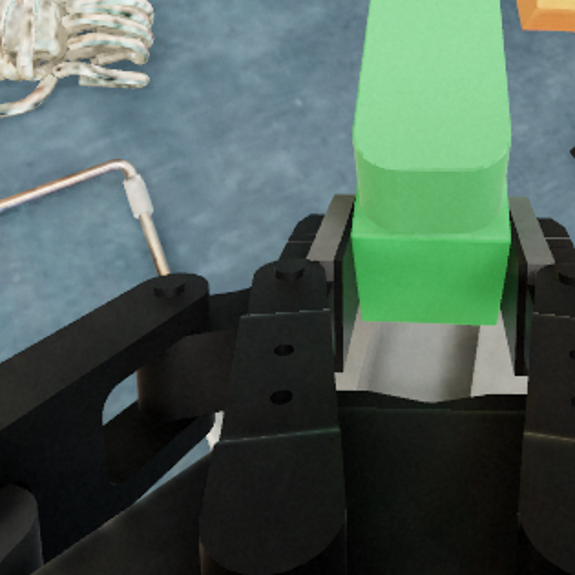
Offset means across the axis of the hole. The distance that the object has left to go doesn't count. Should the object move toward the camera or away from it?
away

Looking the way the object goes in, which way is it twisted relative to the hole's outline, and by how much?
Counterclockwise, 9°

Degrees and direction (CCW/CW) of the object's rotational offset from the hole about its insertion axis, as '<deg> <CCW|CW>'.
9 CCW

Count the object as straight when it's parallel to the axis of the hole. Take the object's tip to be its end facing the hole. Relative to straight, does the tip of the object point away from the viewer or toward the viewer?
away
